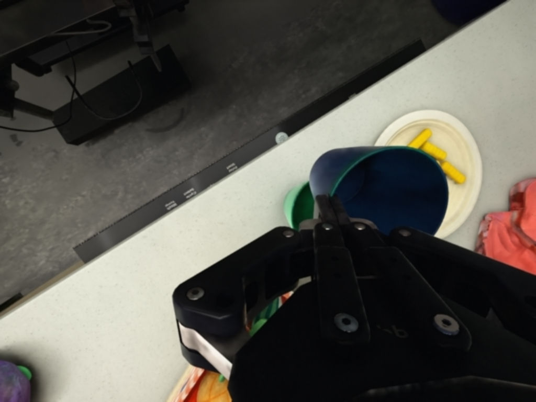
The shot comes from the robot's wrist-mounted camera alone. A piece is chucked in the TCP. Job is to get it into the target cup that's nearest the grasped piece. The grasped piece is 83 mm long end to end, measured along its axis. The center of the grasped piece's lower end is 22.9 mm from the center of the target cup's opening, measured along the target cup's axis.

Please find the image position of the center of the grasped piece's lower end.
(337, 177)
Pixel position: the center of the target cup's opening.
(329, 214)
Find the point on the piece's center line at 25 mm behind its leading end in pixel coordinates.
(348, 185)
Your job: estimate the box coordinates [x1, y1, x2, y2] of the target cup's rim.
[292, 175, 364, 252]
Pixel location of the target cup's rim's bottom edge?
(321, 252)
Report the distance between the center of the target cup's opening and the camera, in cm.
27.8 cm
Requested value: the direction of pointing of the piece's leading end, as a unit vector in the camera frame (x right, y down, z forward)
[-0.14, -0.33, 0.93]
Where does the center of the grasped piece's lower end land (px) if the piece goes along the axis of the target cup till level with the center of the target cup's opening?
(326, 176)
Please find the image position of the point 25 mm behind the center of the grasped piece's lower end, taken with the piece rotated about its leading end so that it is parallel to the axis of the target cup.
(351, 177)
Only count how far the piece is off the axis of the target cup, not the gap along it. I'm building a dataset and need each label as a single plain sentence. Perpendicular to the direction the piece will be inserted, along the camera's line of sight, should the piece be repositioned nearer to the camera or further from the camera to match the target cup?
It should be repositioned further from the camera.
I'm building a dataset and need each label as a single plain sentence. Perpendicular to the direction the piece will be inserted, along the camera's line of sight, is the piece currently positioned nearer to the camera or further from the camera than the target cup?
It is positioned nearer to the camera.
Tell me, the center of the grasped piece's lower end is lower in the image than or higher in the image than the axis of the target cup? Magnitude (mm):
35 mm higher
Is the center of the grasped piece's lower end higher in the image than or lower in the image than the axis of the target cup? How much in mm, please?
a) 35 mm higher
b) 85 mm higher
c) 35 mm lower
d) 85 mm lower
a
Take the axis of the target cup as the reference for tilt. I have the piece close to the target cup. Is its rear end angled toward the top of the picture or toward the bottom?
Bottom
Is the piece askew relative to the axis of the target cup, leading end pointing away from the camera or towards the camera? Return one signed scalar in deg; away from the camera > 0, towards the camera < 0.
0
